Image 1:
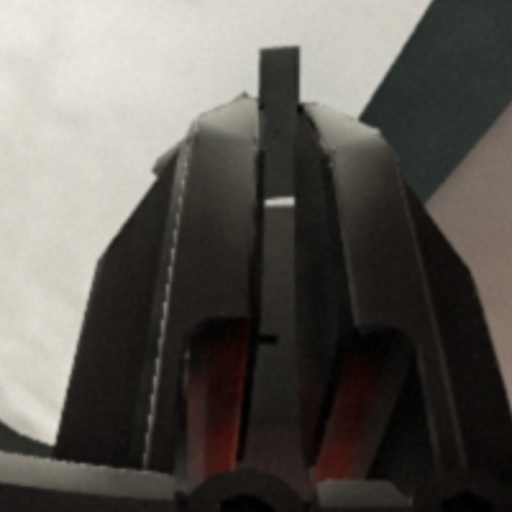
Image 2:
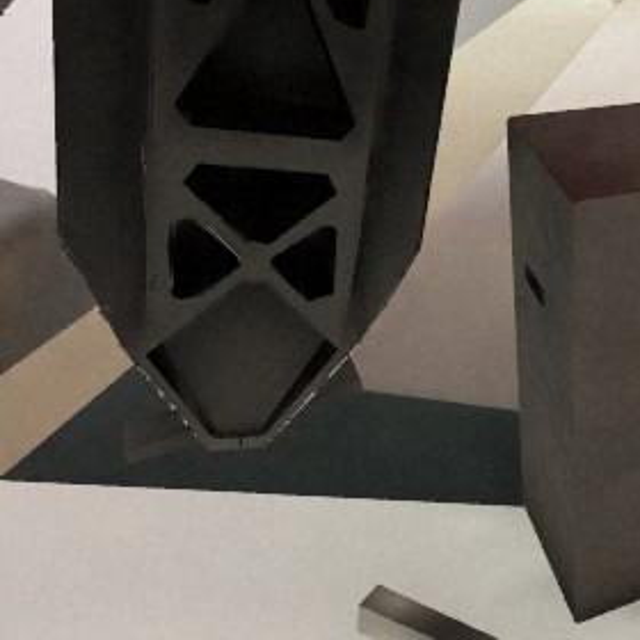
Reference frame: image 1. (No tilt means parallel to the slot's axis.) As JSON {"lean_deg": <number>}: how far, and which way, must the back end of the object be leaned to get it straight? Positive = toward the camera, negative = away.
{"lean_deg": 5}
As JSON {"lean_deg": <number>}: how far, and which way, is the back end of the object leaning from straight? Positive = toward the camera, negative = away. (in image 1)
{"lean_deg": -5}
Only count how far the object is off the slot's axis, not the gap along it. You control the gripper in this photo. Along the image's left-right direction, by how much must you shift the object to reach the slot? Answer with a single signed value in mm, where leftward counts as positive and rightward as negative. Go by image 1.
+2.8 mm
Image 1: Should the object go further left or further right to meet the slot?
left
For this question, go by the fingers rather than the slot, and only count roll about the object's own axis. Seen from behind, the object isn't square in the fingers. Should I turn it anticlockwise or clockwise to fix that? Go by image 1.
clockwise
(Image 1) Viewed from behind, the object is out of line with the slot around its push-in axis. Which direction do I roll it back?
Clockwise
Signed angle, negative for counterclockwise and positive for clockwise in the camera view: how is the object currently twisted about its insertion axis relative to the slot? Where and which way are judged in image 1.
-7°
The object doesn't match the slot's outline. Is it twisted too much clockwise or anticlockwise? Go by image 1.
anticlockwise
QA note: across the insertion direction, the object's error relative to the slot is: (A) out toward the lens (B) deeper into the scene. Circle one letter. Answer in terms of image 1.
B
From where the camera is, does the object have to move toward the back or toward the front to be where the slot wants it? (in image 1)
front
